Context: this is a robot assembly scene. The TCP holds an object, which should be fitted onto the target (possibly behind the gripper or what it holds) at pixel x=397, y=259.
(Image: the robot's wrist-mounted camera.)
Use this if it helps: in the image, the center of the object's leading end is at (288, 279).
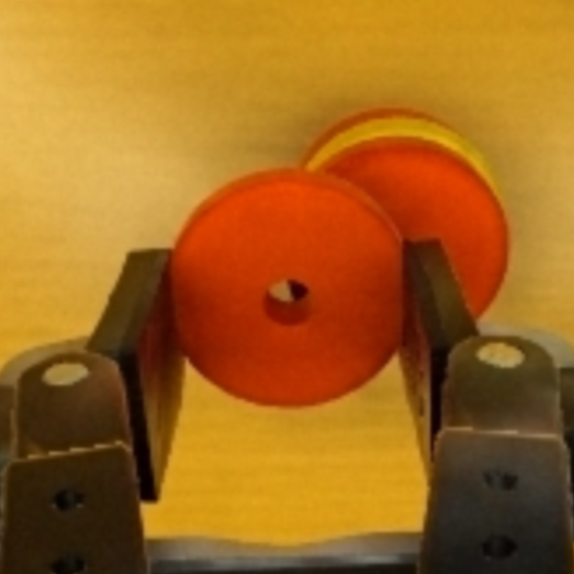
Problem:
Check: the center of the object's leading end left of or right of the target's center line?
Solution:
Left
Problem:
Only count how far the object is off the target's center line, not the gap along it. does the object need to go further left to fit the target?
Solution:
no
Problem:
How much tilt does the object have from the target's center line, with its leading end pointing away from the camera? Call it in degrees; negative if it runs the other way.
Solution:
1
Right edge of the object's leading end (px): (407, 264)
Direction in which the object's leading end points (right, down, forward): [0.00, -0.42, 0.91]
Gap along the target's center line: 7.8 mm
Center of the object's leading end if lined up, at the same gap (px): (402, 278)
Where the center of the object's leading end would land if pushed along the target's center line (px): (288, 260)
